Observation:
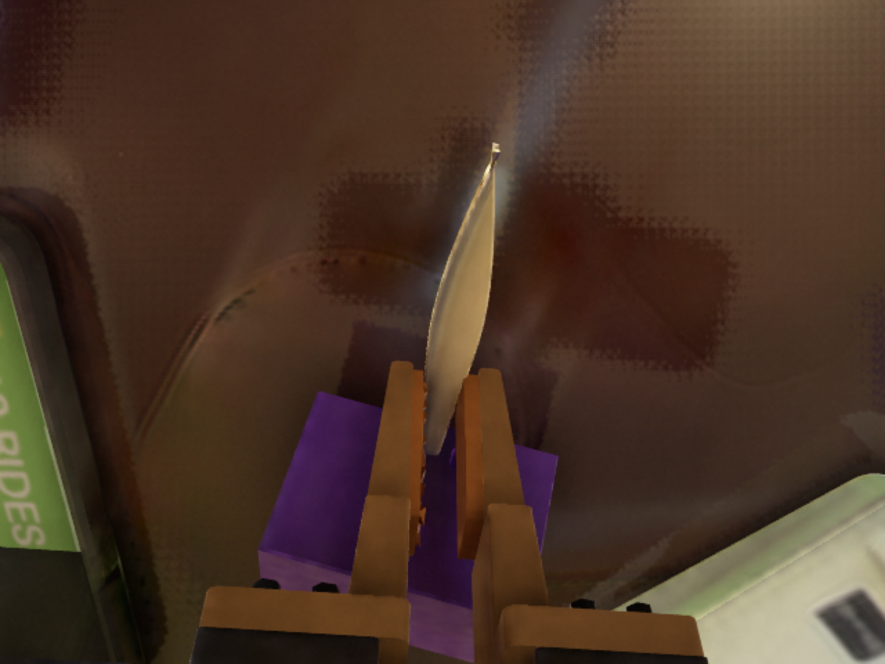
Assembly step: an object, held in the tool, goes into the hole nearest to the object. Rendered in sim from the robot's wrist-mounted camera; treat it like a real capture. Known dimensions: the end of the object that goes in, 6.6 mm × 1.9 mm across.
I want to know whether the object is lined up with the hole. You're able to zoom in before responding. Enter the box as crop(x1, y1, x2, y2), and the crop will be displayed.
crop(300, 290, 560, 550)
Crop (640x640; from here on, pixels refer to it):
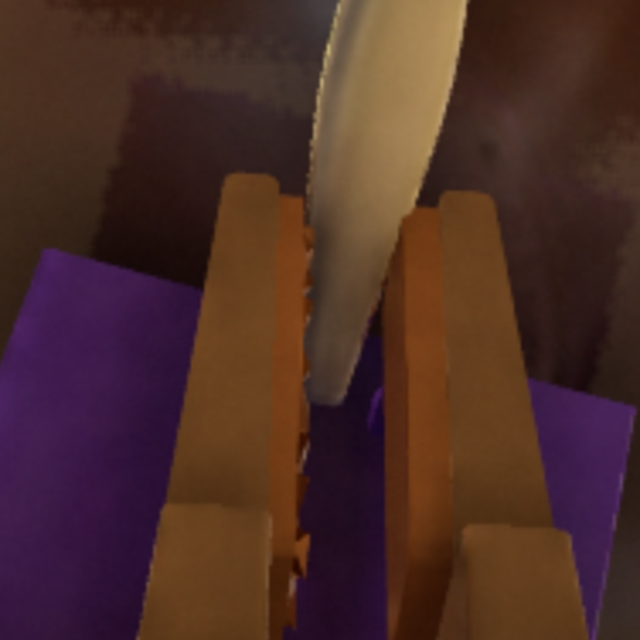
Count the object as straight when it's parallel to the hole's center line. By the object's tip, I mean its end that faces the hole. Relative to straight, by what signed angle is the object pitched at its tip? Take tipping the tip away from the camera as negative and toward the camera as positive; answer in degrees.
+18°
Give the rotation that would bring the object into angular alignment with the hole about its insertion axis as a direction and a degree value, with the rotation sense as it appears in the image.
clockwise 9 deg
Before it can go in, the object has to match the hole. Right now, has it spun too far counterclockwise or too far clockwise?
counterclockwise
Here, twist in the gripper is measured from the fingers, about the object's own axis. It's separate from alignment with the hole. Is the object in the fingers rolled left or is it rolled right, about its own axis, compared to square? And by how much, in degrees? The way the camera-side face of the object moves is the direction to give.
left, 2 degrees
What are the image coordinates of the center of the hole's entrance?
[424, 422]
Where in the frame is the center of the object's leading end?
[315, 396]
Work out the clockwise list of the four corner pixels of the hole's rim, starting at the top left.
[376, 383], [484, 412], [473, 462], [364, 432]
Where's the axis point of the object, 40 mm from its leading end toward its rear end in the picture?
[403, 5]
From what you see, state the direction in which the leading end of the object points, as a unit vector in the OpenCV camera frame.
[-0.17, 0.80, 0.58]
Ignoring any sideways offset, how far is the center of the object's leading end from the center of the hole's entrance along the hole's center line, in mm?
3.1 mm
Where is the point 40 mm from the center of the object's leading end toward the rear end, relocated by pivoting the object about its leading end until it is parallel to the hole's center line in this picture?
[382, 126]
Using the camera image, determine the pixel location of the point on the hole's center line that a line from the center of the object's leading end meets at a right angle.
[430, 405]
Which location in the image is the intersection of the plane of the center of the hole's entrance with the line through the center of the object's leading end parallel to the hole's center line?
[311, 413]
